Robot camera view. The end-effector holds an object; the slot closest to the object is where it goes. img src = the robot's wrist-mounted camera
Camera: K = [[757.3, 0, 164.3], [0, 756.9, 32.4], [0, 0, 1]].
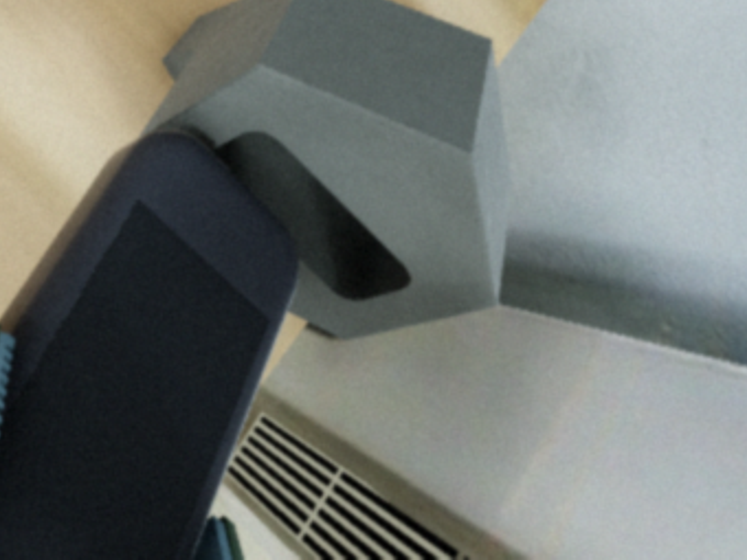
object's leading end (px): [221, 185]
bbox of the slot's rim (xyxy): [196, 123, 422, 304]
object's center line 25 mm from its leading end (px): [185, 253]
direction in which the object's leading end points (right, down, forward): [0.44, -0.61, 0.67]
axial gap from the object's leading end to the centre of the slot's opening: 0.36 cm
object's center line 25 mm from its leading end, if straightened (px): [188, 250]
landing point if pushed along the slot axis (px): [226, 176]

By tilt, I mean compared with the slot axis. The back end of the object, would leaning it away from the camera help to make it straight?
No

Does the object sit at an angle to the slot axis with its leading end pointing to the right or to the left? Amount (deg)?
1° right

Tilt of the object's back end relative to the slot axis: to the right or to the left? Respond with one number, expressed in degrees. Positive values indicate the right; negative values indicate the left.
-1

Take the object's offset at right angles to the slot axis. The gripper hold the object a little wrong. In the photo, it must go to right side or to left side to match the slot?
Right side

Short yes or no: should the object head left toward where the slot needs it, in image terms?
No

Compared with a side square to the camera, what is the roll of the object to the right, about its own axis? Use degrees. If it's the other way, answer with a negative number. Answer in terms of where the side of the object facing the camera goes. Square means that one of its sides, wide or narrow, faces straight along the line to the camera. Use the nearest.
25
